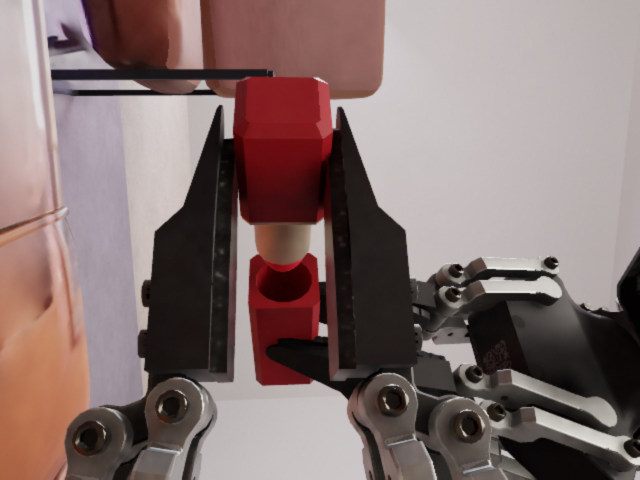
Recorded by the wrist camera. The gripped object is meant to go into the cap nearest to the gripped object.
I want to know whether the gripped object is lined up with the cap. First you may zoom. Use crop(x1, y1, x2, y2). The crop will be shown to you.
crop(190, 150, 410, 370)
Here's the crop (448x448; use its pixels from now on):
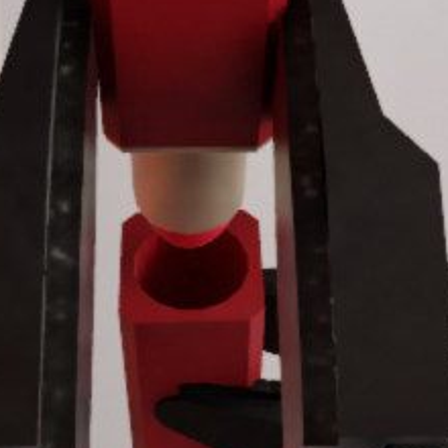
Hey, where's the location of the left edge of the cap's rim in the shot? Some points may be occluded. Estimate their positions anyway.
[133, 265]
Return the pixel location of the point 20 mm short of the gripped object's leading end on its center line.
[189, 139]
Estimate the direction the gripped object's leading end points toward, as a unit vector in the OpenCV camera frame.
[-0.05, 0.62, 0.79]
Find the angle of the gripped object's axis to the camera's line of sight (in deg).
35.8
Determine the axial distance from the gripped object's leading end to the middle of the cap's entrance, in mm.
3.7
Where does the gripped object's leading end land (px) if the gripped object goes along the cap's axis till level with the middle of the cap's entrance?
[189, 245]
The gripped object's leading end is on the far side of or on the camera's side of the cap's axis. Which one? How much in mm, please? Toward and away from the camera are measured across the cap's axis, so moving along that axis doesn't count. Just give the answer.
3.6 mm to the far side
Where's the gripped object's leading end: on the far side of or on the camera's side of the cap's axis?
Far side
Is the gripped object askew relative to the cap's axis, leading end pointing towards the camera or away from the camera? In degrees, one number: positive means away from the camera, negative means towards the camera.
+5.0
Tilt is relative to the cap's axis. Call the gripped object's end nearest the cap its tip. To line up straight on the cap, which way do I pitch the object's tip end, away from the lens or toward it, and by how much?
Toward the lens, 5.0°
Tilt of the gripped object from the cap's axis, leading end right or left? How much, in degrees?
0.8° left
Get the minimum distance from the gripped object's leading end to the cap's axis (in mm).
3.6
